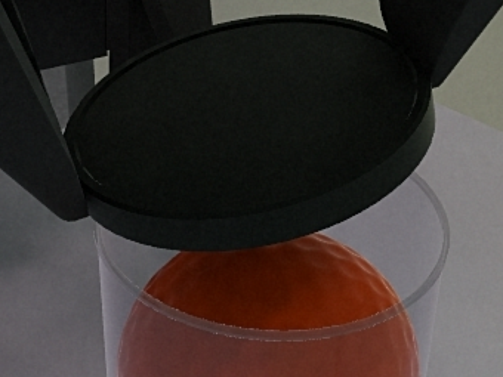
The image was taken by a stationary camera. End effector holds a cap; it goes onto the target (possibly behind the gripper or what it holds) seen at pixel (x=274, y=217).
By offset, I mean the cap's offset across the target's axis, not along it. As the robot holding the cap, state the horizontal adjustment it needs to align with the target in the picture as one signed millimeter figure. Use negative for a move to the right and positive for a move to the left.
-3.0 mm
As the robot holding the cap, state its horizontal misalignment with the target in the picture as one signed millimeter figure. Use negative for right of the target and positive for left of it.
+3.0 mm
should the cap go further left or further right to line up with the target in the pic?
further right
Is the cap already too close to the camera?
No
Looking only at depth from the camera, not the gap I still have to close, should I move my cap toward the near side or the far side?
Toward the near side.
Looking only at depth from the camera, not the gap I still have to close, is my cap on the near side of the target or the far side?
It's on the far side.
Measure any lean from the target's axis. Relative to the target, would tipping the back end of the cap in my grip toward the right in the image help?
Yes
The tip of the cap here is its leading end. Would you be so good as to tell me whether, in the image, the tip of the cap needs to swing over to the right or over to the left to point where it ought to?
It needs to swing 13° over to the left.
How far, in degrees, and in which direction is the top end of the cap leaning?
13° to the left
